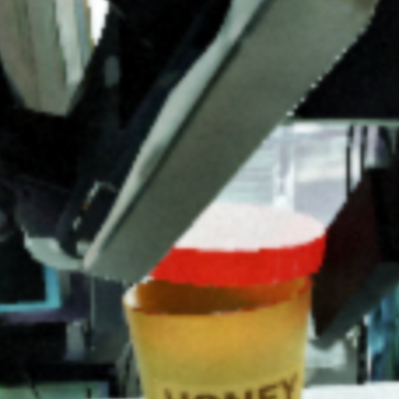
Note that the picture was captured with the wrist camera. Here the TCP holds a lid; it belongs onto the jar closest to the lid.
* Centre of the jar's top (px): x=214, y=285
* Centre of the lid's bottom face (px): x=213, y=255
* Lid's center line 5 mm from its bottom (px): x=215, y=234
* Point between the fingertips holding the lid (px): x=209, y=301
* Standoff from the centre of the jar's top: 7.7 mm
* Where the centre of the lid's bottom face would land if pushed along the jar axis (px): x=214, y=285
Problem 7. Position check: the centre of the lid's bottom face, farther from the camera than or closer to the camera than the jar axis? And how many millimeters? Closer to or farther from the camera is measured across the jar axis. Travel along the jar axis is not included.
Unclear from this view: probably between 3.0 mm closer and 10.0 mm farther. I'd look again from closer, or from another side.
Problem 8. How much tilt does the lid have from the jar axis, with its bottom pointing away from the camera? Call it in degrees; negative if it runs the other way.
1
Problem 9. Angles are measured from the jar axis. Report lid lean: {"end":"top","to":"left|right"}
{"end":"top","to":"right"}
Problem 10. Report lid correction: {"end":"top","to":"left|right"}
{"end":"top","to":"left"}
